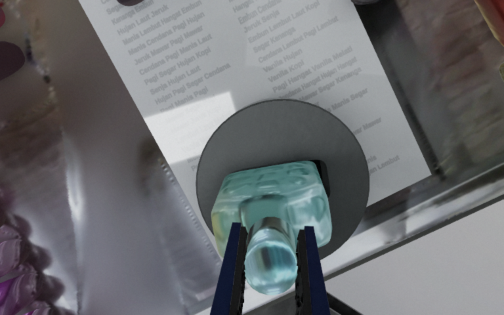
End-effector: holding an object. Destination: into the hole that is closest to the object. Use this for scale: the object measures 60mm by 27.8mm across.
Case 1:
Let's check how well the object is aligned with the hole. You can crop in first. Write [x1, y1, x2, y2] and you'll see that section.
[160, 105, 370, 315]
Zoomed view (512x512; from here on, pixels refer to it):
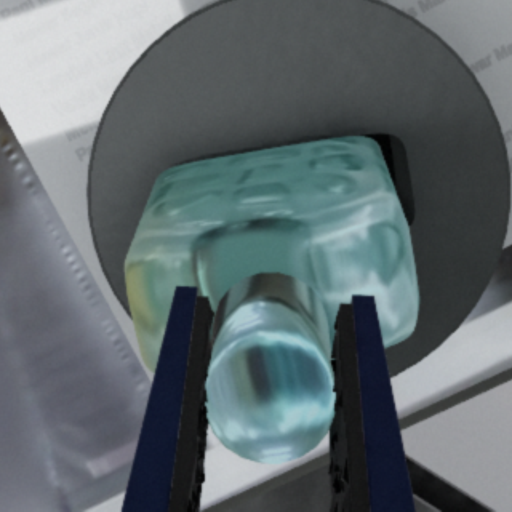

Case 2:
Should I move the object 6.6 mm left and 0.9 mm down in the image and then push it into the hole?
No. That move goes the wrong way. Tilt the object's tail end 5° up in the image, pivoting on its leading end. Shift the object 6.6 mm right and 0.9 mm down in the image. Then guide it straight in.
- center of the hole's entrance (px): [297, 199]
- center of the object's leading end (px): [272, 198]
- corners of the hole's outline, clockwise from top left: [176, 166], [402, 127], [418, 232], [195, 268]
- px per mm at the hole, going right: 3.8
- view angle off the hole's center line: 13°
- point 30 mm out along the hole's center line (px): [302, 227]
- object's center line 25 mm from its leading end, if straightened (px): [274, 221]
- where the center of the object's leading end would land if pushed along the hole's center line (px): [272, 195]
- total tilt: 5°
